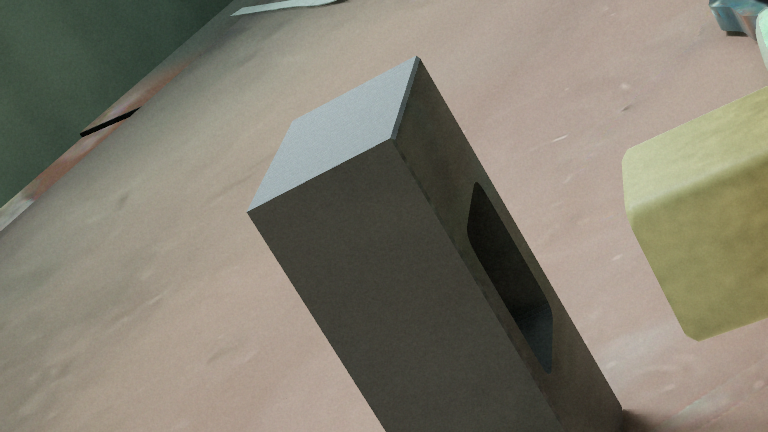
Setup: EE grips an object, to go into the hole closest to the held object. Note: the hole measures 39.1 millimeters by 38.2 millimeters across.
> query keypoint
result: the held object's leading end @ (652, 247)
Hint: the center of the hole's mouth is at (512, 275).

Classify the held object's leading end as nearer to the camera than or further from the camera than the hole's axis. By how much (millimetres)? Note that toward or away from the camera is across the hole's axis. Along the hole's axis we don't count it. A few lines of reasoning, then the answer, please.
Leading end at (652, 247), hole at (512, 275)
Gap along the axis ≈ 29.8 mm
Pushed straight in, it lands at (536, 301)
Its miss has a component of 11.3 px further from the camera
Scale that way ≈ 0.94 px/mm
Offset = 11.3 / 0.94 = 12.0 mm
So: further, 12.0 mm
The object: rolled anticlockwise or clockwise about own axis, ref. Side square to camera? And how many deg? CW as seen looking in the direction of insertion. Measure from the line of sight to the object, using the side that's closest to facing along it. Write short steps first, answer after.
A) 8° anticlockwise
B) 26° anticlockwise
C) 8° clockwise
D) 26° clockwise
Across its leading end, its midline runs from (619, 182) to (684, 310)
Square to the camera, that would run from (622, 173) to (683, 321)
So it's rolled about 26° anticlockwise
So: B
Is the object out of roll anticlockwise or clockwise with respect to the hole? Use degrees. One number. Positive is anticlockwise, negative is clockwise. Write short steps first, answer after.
Across its leading end, its midline runs from (619, 182) to (684, 310)
Matched to the hole, that would run from (619, 179) to (684, 313)
So it's rolled about 4° anticlockwise
So: 4
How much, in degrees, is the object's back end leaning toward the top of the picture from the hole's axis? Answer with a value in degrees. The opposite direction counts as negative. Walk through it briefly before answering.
Leading end at (652, 247)
20 mm back along its center line: (735, 214)
If it were straight, that would be at (733, 209)
The difference has a component of 5.0 px toward the bottom of the picture
At about 4.46 px/mm, that's 5.0 / 4.46 = 1.1 mm
Its back end leans asin(1.1 / 20) = 3° that way, so its leading end points toward the top of the picture
So: -3
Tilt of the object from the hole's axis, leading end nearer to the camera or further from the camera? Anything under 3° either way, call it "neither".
neither
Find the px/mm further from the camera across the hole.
1.0
